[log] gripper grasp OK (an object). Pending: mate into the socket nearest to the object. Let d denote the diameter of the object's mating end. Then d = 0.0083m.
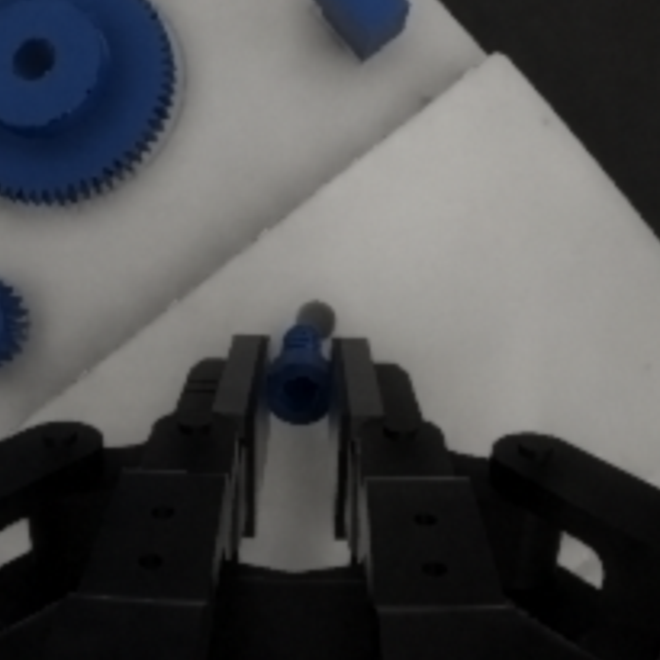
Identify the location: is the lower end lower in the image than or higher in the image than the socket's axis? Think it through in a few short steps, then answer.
Lower end at (301, 341), socket at (315, 321)
Gap along the axis ≈ 4.1 mm
Pushed straight in, it lands at (301, 342)
Its miss has a component of 21.0 px down in the image
Scale that way ≈ 4.53 px/mm
Offset = 21.0 / 4.53 = 4.6 mm
So: Lower
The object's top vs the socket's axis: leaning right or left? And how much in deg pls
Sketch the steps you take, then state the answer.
Lower end at (301, 341)
20 mm back along its center line: (299, 377)
If it were straight, that would be at (302, 338)
The difference has a component of 3.1 px left
At about 5.21 px/mm, that's 3.1 / 5.21 = 0.6 mm
Its top leans asin(0.6 / 20) = 2° that way, so its lower end points right
So: Left, 2°
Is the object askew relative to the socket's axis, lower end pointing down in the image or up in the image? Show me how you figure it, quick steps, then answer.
Lower end at (301, 341)
20 mm back along its center line: (299, 377)
If it were straight, that would be at (302, 338)
The difference has a component of 39.4 px down in the image
At about 5.19 px/mm, that's 39.4 / 5.19 = 7.6 mm
Its top leans asin(7.6 / 20) = 22° that way, so its lower end points up in the image
So: Up
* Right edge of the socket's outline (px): (335, 321)
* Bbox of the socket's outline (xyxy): [294, 301, 335, 341]
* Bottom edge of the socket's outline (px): (315, 341)
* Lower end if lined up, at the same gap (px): (315, 320)
